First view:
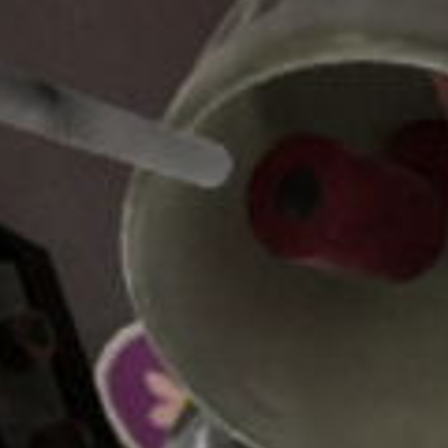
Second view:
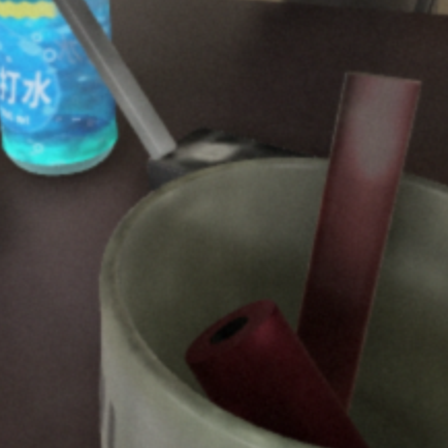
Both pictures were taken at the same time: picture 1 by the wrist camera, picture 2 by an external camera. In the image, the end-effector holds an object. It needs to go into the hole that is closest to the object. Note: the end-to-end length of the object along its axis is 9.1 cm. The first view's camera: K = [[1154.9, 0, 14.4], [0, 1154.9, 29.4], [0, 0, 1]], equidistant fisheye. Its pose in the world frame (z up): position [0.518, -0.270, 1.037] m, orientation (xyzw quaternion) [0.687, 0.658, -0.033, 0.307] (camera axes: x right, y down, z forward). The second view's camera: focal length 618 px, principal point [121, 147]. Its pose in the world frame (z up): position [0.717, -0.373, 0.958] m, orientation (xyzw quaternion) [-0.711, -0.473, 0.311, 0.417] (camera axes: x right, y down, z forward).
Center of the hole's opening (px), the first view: [298, 195]
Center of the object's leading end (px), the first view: [216, 167]
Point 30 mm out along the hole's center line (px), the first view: [206, 164]
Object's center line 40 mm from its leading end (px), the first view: [39, 106]
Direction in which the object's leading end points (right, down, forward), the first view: [0.68, 0.28, 0.67]
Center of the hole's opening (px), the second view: [229, 329]
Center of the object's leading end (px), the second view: [166, 154]
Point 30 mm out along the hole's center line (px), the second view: [155, 215]
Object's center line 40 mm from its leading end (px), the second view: [73, 8]
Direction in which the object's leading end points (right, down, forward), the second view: [0.53, 0.84, -0.06]
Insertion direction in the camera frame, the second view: [0.54, 0.84, -0.05]
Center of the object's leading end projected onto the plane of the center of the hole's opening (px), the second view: [263, 305]
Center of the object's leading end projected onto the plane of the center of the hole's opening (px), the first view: [340, 208]
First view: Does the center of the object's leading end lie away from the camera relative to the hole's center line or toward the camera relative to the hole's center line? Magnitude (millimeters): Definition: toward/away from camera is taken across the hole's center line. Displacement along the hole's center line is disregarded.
Toward, 10 mm
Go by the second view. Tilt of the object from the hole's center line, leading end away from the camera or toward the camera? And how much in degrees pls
Toward, 0.3°
